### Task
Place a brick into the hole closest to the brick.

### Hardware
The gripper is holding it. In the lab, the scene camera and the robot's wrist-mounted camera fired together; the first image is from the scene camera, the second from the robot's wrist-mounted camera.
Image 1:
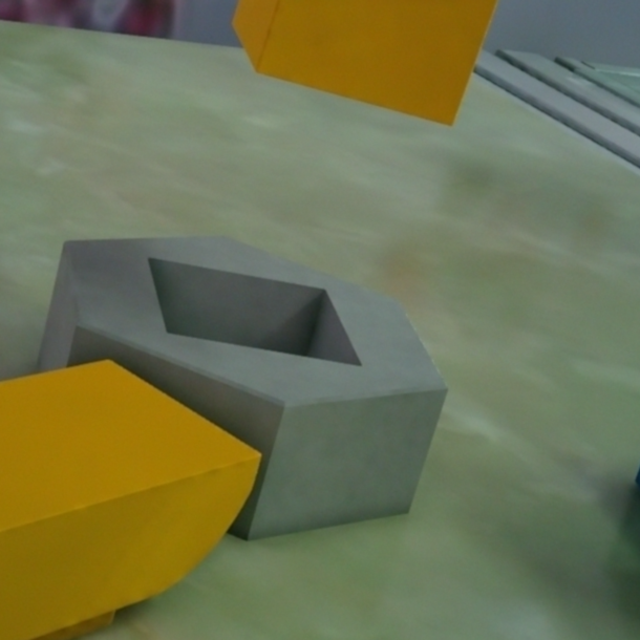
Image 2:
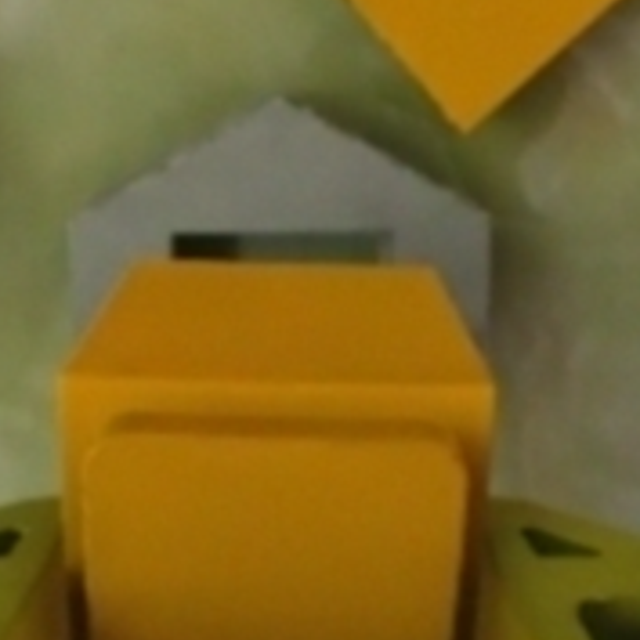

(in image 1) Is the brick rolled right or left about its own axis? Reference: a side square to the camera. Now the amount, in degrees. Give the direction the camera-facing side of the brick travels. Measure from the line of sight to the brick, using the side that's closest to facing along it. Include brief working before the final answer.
Across its leading end, its midline runs from [242, 47] to [431, 99]
Square to the camera, that would run from [242, 42] to [433, 105]
So it's rolled about 14° right
So: right, 14°

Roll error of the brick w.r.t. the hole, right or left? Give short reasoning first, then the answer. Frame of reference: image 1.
Across its leading end, its midline runs from [242, 47] to [431, 99]
Matched to the hole, that would run from [243, 47] to [430, 98]
So it's rolled about 2° left
So: left

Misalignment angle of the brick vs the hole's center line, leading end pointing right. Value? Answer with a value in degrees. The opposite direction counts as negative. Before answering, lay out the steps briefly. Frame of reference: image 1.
Leading end at [337, 73]
10 mm back along its center line: [358, 12]
If it were straight, that would be at [354, 12]
The difference has a component of 3.4 px right
At about 6.45 px/mm, that's 3.4 / 6.45 = 0.5 mm
Its tail end leans asin(0.5 / 10) = 3° that way, so its leading end points left
So: -3

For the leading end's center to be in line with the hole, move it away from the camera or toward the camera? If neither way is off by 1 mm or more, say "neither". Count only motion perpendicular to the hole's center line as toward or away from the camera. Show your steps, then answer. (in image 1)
Image 1: leading end at [337, 73], hole at [250, 309]
Image 2: leading end at [279, 405], hole at [283, 340]
Let g be the gap along the axis, d the offset away from image 1's camera, and s the offset to the right in image 1
s ≈ 3.6 mm
In image 1 it looks 39.4 mm out along the axis: 0.94 g + 0.35 d = 39.4
In image 2 it looks 6.9 mm out along the axis: 0.28 g + 0.88 d - 0.38 s = 6.9
Solving: g = 43.6 mm, d = -4.5 mm
So: away

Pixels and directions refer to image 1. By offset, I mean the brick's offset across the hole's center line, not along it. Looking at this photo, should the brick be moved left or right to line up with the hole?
It should be moved left.

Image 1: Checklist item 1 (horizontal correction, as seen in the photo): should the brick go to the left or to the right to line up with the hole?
Left

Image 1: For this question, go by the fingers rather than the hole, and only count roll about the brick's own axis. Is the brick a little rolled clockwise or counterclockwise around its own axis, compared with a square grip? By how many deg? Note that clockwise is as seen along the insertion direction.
clockwise, 1°

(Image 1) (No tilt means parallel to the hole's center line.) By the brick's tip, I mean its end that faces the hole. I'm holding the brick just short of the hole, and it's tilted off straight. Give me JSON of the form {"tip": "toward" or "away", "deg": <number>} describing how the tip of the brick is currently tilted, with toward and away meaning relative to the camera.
{"tip": "toward", "deg": 2}

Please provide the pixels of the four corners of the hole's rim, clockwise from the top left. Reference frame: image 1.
[147, 256], [325, 289], [362, 366], [166, 333]

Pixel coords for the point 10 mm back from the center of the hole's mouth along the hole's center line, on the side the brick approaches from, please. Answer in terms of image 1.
[265, 255]

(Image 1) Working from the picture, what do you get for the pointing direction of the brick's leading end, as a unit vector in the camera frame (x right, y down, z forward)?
[-0.29, 0.89, 0.34]

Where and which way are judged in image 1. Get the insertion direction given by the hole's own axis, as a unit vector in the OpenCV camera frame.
[-0.24, 0.90, 0.37]

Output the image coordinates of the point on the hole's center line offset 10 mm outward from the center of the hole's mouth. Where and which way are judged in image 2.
[286, 359]

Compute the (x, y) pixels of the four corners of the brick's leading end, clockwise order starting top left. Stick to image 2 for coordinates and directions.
[133, 258], [433, 266], [417, 535], [136, 528]

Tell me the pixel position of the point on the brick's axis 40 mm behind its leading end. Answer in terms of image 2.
[272, 587]

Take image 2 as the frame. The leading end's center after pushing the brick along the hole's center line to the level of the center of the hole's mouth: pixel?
[266, 306]

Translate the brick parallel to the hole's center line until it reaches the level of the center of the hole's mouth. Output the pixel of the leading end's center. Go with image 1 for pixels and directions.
[269, 324]

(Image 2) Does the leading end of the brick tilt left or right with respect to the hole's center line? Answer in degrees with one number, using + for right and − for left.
3

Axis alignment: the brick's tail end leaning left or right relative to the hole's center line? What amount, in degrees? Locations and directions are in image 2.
left, 3°
